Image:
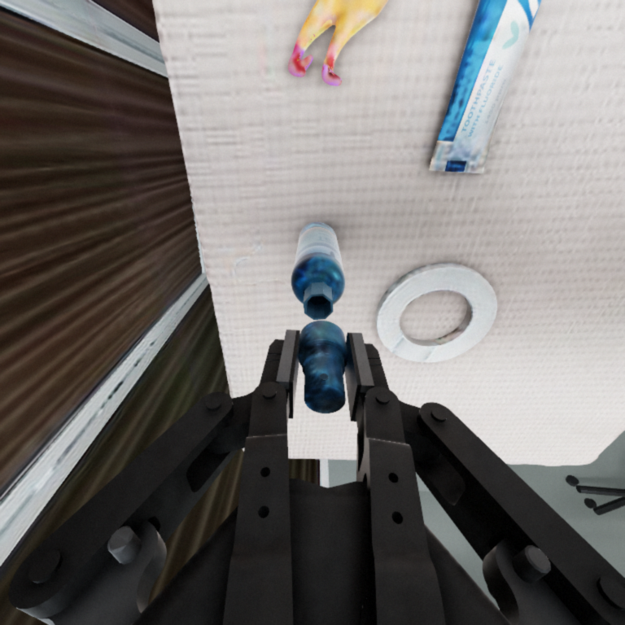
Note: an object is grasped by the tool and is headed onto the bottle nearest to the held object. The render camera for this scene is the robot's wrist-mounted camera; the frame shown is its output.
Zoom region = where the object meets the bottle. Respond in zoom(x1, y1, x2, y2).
zoom(250, 270, 420, 440)
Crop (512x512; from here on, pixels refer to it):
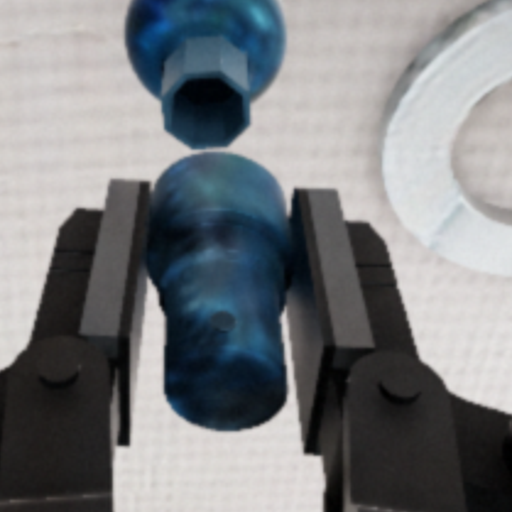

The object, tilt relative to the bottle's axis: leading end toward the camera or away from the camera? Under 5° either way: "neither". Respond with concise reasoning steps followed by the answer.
Leading end at (218, 204)
30 mm back along its center line: (218, 328)
If it were straight, that would be at (220, 325)
The difference has a component of 3.2 px away from the camera
At about 4.9 px/mm, that's 3.2 / 4.9 = 0.7 mm
Its rear end leans asin(0.7 / 30) = 1° that way, so its leading end points toward the camera
=> neither

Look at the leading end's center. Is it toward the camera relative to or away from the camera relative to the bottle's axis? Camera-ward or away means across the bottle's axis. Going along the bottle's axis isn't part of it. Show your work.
Leading end at (218, 204), bottle at (206, 112)
Gap along the axis ≈ 23.9 mm
Pushed straight on, it lands at (217, 134)
Its miss has a component of 21.8 px away from the camera
Scale that way ≈ 4.23 px/mm
Offset = 21.8 / 4.23 = 5.2 mm
=> away

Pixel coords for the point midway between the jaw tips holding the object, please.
(220, 251)

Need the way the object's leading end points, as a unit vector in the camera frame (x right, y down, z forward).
[0.03, -0.54, 0.84]

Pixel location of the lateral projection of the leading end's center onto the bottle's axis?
(205, 180)
